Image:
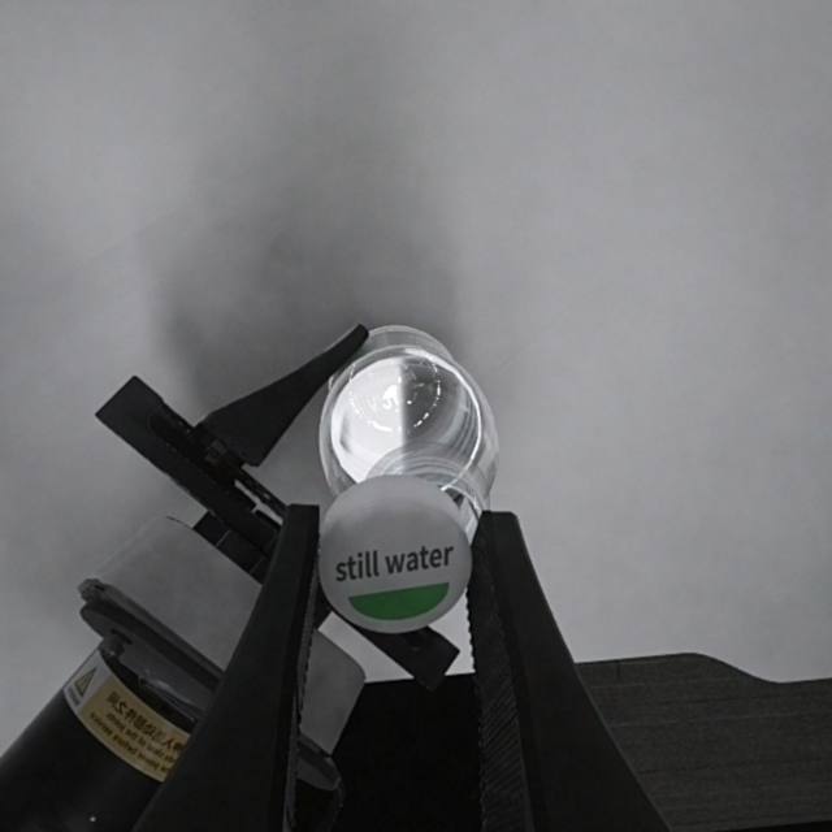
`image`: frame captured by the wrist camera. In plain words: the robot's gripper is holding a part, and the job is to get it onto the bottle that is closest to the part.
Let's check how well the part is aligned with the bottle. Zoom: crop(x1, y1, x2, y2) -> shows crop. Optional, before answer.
crop(270, 400, 570, 700)
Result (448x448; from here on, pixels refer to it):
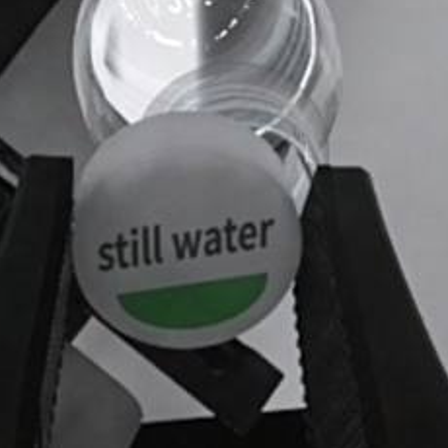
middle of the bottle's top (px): [242, 199]
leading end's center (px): [184, 209]
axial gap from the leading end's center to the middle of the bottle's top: 2.0 mm
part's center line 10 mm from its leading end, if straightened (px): [187, 239]
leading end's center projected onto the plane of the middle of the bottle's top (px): [183, 203]
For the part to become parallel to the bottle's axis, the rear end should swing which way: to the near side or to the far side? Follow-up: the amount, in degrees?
near side, 6°
